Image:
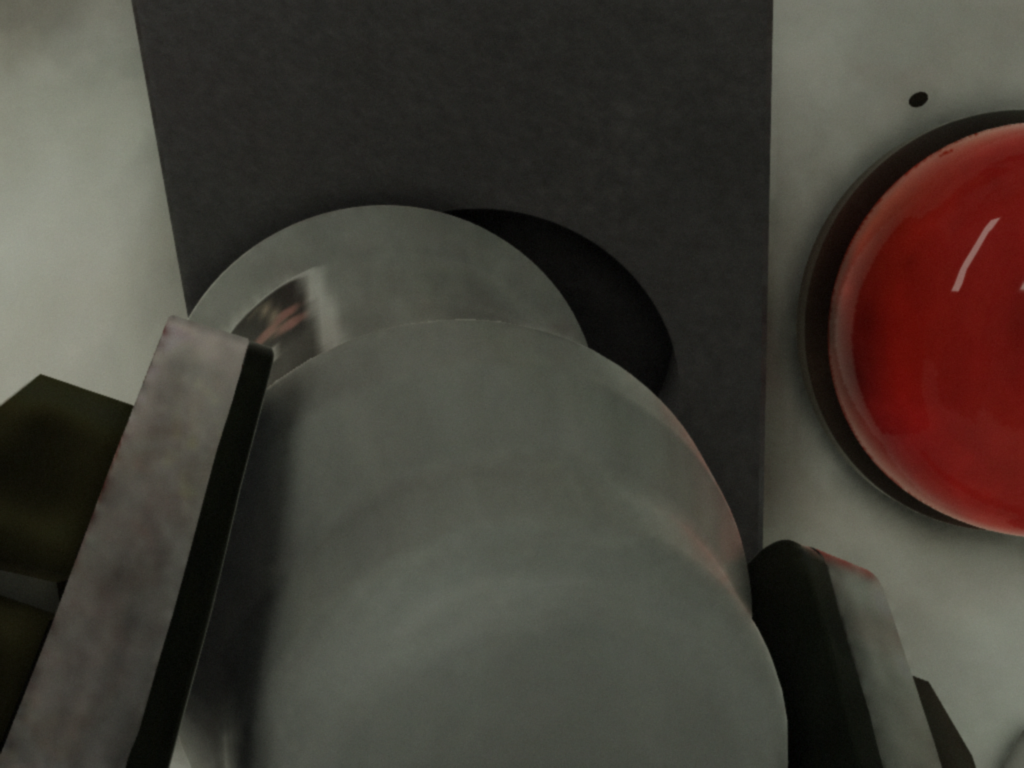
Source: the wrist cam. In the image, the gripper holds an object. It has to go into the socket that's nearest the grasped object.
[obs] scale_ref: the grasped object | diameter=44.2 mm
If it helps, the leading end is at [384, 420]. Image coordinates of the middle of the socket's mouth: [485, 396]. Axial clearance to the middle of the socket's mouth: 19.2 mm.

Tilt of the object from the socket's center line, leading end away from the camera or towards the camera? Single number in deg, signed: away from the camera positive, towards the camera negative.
14.1
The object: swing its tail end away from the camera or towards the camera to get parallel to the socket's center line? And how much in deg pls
away, 14.1 degrees
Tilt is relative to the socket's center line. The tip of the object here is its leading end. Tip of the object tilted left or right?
Left
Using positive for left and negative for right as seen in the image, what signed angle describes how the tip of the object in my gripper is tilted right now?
12.8°
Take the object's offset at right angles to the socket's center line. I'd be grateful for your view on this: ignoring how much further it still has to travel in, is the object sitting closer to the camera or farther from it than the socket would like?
closer
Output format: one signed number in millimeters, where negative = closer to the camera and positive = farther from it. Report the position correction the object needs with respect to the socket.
2.7
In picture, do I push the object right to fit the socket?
Yes
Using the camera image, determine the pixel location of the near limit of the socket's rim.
[548, 220]
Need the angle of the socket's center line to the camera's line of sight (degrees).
24.9 degrees
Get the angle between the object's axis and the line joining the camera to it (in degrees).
16.9 degrees
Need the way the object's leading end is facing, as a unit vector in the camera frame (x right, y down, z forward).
[-0.20, -0.24, 0.95]
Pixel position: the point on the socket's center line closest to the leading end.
[465, 471]
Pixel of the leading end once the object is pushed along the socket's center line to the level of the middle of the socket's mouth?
[414, 350]
